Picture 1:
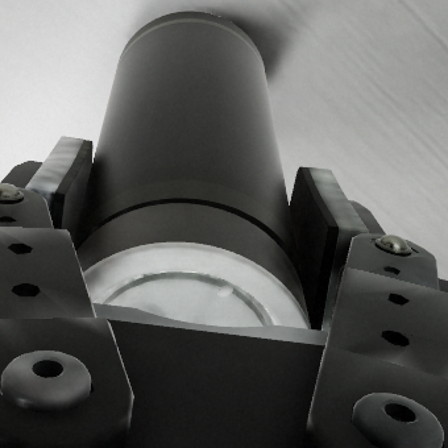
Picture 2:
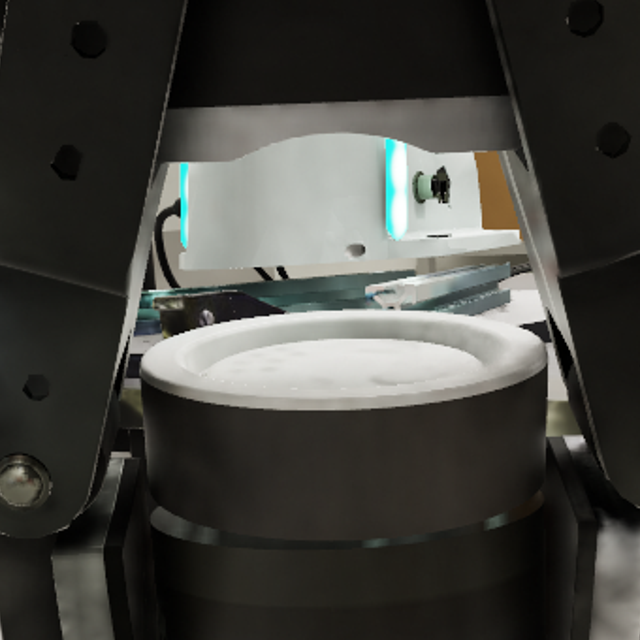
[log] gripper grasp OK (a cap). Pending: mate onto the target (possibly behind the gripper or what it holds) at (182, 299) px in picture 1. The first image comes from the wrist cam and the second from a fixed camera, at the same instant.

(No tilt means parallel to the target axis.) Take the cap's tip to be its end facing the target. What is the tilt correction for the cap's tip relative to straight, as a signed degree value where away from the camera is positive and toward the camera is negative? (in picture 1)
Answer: -7°

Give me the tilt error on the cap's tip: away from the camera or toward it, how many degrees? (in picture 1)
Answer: Away from the camera, 7°
